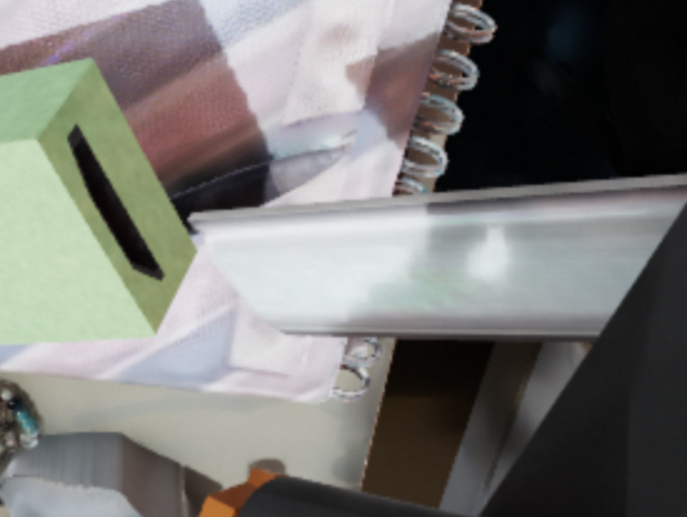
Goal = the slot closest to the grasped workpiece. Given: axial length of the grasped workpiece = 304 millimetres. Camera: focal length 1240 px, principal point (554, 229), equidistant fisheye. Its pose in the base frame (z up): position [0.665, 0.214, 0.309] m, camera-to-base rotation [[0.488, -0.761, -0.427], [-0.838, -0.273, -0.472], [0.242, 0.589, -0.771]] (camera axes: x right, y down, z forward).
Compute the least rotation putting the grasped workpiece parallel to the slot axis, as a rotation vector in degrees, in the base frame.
[15, 8, -11]

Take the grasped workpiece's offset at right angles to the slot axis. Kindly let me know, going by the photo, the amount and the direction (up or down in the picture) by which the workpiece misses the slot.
Down, 14.5 mm

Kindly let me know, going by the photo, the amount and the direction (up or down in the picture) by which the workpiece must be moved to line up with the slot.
Up, 14.5 mm

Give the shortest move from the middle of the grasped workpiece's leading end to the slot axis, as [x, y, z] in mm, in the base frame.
[9.0, 1.2, -12.7]

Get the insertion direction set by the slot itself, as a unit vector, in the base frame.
[-0.65, 0.65, -0.40]

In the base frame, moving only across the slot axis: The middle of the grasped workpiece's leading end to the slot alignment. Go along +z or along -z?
-z

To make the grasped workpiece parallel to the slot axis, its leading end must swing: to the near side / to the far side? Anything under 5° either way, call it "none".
near side

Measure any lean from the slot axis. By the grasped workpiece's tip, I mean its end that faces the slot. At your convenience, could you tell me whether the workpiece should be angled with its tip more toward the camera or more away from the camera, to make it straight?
Toward

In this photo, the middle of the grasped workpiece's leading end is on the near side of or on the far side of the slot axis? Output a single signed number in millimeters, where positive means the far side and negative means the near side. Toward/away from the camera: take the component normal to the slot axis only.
-5.8

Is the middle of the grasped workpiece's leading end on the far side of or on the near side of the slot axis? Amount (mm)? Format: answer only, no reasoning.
5.8 mm to the near side
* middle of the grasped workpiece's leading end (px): (237, 280)
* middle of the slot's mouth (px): (114, 214)
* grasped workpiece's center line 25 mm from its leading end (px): (331, 278)
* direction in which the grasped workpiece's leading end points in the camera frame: [-0.80, 0.04, 0.59]
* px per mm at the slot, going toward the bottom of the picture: 5.1

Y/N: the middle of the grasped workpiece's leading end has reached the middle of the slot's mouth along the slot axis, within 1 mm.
no
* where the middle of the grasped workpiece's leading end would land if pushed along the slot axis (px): (103, 290)
